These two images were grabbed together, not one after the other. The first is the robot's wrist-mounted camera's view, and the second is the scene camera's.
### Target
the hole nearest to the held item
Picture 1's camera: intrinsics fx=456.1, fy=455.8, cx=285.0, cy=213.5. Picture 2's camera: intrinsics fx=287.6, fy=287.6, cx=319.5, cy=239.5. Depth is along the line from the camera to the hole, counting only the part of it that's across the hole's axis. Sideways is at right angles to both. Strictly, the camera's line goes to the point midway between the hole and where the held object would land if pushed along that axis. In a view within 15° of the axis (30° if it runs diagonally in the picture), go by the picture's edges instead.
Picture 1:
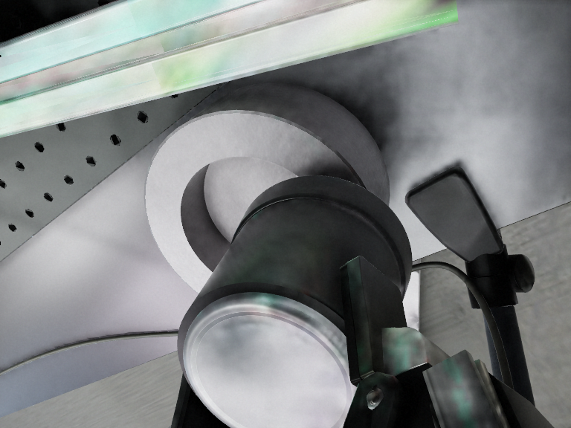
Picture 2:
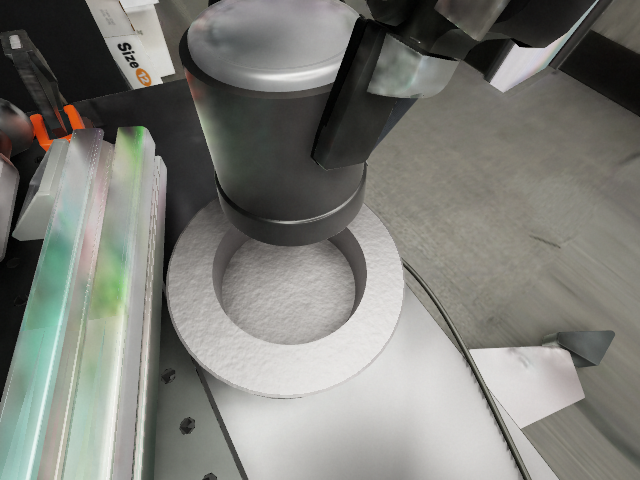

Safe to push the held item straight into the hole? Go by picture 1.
No. Tilt the held item's tail end 6° to the far side, pivoting on its leading end. Shift the held item 32.5 mm left and 18.7 mm to the far side. Then slide it straight in.
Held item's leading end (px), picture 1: [321, 258]
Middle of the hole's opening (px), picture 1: [254, 231]
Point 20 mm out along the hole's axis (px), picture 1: [238, 255]
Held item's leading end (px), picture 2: [292, 184]
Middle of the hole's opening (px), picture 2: [292, 264]
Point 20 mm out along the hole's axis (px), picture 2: [293, 246]
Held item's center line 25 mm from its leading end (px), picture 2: [289, 146]
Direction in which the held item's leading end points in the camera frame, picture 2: [-0.02, 0.51, 0.86]
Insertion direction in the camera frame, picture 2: [-0.12, 0.49, 0.86]
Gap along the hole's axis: 18.2 mm
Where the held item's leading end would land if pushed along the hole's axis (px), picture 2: [291, 205]
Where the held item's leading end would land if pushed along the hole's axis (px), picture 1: [330, 235]
